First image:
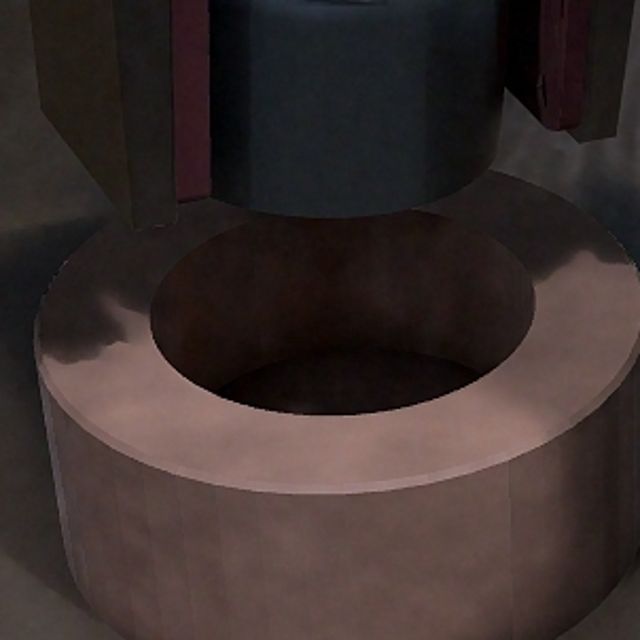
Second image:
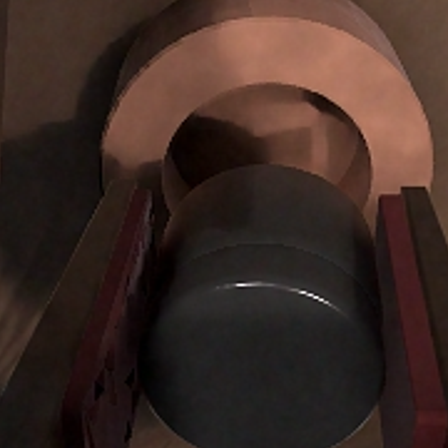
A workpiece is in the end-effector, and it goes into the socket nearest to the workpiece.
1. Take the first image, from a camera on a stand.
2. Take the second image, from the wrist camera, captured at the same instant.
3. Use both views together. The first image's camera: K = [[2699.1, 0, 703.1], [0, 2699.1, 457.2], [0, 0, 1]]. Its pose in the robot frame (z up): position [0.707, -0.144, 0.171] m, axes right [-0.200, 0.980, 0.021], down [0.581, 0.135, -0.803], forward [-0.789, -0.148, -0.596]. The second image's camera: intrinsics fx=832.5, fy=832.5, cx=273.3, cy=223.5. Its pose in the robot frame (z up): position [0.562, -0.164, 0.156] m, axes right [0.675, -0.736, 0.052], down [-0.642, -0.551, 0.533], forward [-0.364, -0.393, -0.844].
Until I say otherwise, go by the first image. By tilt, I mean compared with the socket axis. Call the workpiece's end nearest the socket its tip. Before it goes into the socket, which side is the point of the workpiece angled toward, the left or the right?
It's angled toward the left.
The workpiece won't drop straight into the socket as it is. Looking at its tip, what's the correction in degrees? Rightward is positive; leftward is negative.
+5°
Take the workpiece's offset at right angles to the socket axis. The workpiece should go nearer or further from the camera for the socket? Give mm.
Nearer, 4.2 mm.
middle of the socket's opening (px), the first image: [343, 304]
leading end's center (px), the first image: [319, 124]
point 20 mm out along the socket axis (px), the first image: [329, 104]
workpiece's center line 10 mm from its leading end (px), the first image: [321, 19]
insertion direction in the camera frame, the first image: [-0.02, 0.80, 0.60]
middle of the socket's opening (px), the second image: [267, 181]
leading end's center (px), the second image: [268, 258]
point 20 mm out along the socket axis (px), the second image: [274, 251]
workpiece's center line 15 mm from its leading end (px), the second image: [264, 321]
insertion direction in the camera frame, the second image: [-0.05, -0.53, 0.84]
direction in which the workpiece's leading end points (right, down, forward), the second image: [0.03, -0.52, 0.86]
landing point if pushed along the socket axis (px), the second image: [263, 203]
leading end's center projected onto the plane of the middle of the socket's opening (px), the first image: [330, 279]
